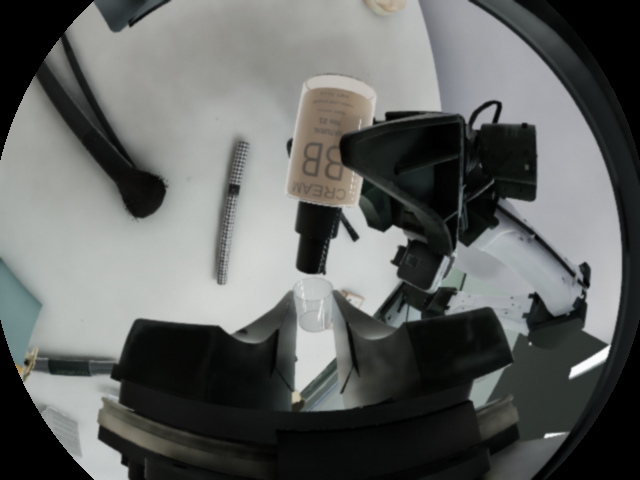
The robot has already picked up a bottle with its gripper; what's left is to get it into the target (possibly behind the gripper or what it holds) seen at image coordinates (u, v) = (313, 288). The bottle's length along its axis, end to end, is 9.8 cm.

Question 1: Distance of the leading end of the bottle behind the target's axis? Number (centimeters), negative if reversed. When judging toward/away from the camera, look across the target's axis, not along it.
0.3
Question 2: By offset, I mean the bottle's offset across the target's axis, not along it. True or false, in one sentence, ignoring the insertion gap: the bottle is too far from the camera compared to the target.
True, it is too far from the camera.
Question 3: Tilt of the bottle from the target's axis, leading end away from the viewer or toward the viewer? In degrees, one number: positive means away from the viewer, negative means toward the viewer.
-8
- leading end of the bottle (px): (309, 269)
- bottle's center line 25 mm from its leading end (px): (317, 224)
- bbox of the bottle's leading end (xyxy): [295, 263, 324, 275]
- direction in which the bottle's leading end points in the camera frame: [-0.16, 0.95, 0.27]
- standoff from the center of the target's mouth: 1.1 cm
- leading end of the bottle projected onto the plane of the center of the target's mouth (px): (310, 285)
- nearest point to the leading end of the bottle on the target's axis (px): (312, 271)
